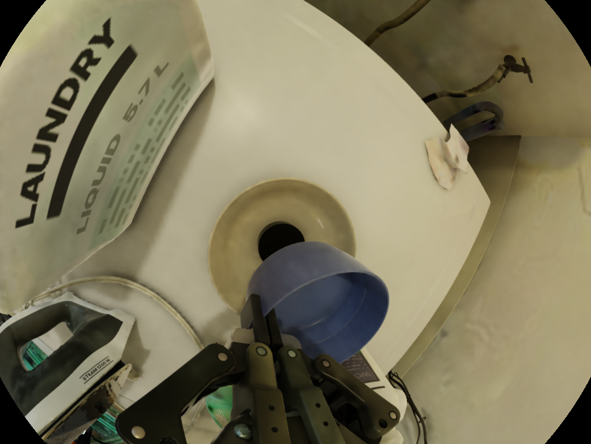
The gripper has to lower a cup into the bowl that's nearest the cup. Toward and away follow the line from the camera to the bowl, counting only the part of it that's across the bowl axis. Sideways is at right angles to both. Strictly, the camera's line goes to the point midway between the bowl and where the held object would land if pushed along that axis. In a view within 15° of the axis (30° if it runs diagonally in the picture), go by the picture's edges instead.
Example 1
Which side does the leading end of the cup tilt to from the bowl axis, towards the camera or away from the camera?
towards

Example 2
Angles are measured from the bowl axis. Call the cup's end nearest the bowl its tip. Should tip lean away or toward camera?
away

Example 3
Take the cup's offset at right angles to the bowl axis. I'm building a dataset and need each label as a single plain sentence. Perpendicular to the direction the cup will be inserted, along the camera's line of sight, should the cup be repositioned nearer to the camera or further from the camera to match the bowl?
It should be repositioned nearer to the camera.

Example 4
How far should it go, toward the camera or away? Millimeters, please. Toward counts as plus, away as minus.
+23.8 mm
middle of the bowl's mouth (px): (286, 259)
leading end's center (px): (301, 289)
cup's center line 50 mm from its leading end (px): (326, 331)
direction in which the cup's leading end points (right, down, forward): [-0.33, -0.35, 0.88]
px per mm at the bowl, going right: 1.1
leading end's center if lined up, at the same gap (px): (291, 266)
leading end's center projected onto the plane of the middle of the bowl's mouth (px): (296, 281)
